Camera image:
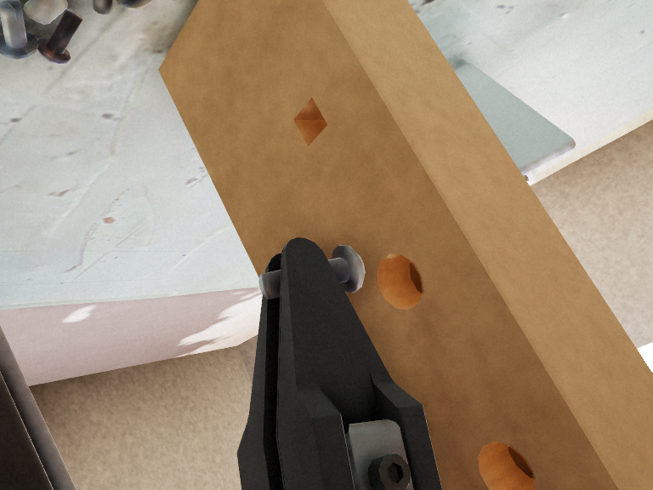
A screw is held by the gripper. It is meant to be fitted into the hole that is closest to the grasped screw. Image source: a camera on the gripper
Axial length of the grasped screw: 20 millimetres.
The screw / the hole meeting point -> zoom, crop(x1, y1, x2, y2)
crop(250, 90, 460, 300)
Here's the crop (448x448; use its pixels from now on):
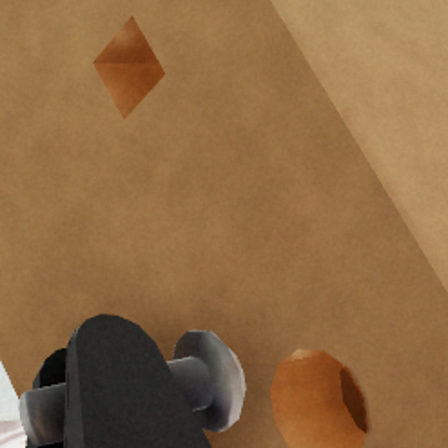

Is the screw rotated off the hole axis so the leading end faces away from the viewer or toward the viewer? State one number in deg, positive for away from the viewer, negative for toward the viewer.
-12.4

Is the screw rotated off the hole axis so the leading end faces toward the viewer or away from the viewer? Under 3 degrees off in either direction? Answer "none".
Toward

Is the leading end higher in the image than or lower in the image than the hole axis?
Higher

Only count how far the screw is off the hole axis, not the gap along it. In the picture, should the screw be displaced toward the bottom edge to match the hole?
Yes

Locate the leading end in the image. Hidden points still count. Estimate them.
(224, 376)

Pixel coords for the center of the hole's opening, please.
(317, 408)

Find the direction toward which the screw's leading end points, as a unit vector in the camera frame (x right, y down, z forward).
[0.82, -0.16, 0.55]

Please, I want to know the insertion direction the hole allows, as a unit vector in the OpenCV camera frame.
[0.69, -0.12, 0.71]

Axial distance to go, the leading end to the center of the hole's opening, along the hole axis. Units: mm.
12.5 mm

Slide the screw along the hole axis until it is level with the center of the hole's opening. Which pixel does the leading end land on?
(308, 358)

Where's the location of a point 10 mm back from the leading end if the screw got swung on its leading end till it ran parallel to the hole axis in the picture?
(148, 393)

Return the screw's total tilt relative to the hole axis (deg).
12.4

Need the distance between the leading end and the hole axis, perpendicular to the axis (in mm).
5.0
